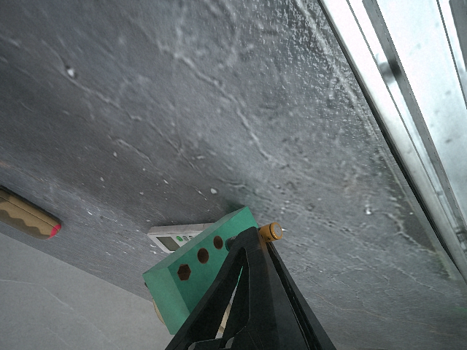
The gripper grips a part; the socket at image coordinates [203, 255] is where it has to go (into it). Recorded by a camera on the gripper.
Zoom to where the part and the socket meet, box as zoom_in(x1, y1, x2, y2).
zoom_in(160, 190, 260, 290)
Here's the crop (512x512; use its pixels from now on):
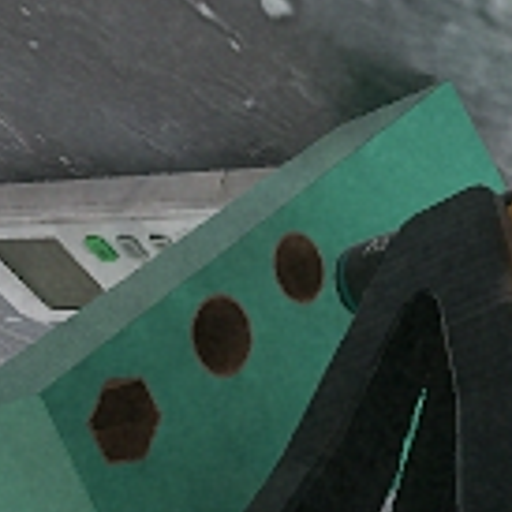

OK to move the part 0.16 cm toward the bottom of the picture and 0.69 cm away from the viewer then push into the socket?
No. That move goes the wrong way. Tilt the part's tail end 4.8° away from the viewer, pivoting on its leading end. Shift the part 0.16 cm toward the bottom of the picture and 0.69 cm toward the viewer. Then guide it straight in.
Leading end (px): (358, 282)
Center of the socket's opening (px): (222, 334)
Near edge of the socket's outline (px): (194, 343)
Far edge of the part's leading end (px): (383, 275)
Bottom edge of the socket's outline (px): (230, 373)
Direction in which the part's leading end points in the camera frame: [-0.67, 0.43, 0.61]
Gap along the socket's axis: 2.28 cm
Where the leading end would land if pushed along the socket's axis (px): (253, 314)
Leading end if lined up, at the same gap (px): (328, 303)
